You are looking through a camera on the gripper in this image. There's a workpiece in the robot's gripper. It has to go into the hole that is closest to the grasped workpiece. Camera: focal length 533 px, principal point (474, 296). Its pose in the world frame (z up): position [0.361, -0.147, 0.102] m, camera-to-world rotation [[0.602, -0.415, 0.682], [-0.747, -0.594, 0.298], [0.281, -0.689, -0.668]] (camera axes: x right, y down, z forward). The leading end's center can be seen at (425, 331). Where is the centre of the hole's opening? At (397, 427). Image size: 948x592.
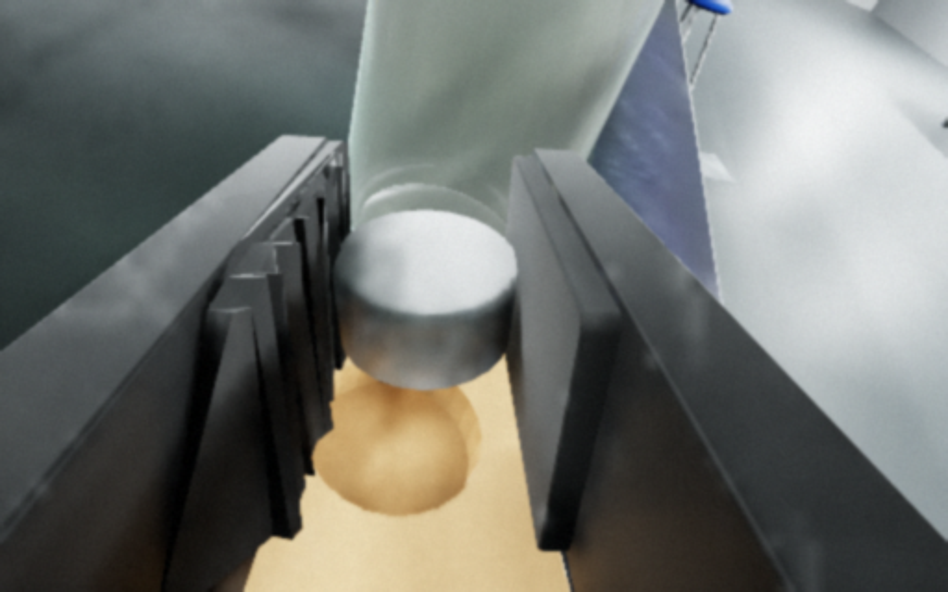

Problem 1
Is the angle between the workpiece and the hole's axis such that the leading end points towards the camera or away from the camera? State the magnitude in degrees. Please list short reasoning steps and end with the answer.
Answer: Leading end at (425, 331)
10 mm back along its center line: (427, 277)
If it were straight, that would be at (442, 284)
The difference has a component of 3.1 px away from the camera
At about 4.87 px/mm, that's 3.1 / 4.87 = 0.6 mm
Its top leans asin(0.6 / 10) = 3° that way, so its leading end points towards the camera
Answer: 3° towards
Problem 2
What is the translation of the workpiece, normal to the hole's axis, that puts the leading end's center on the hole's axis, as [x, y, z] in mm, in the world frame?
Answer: [-3.3, -2.7, 0.0]
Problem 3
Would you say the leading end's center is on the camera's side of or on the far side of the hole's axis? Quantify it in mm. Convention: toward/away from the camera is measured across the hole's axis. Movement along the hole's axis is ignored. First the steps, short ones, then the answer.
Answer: Leading end at (425, 331), hole at (397, 427)
Gap along the axis ≈ 20.4 mm
Pushed straight in, it lands at (399, 406)
Its miss has a component of 21.0 px away from the camera
Scale that way ≈ 5.02 px/mm
Offset = 21.0 / 5.02 = 4.2 mm
Answer: 4.2 mm to the far side
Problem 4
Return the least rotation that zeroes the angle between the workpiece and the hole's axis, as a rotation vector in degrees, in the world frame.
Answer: [13, 3, 0]
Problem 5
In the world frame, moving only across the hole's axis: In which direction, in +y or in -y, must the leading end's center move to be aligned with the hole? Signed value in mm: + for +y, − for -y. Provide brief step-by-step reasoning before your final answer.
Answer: Move right ≈ 0.8 mm, along [0.47, -0.88, 0.00]
Move away from the camera ≈ -4.2 mm, along [0.88, 0.47, 0.00]
y: 0.8 × -0.88 + -4.2 × 0.47 = -2.7 mm
Answer: -2.7
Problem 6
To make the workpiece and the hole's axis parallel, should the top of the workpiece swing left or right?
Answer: Right
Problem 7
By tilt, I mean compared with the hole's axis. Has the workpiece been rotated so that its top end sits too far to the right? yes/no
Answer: no
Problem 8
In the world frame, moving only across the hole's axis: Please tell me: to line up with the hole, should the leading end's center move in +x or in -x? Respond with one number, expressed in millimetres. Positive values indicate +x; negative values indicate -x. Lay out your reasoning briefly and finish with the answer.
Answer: Move right ≈ 0.8 mm, along [0.47, -0.88, 0.00]
Move away from the camera ≈ -4.2 mm, along [0.88, 0.47, 0.00]
x: 0.8 × 0.47 + -4.2 × 0.88 = -3.3 mm
Answer: -3.3
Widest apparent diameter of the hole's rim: 178 px
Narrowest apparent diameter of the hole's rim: 156 px
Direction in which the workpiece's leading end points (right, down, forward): [-0.07, 0.78, 0.62]
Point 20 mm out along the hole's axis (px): (423, 355)
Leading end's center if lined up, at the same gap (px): (424, 353)
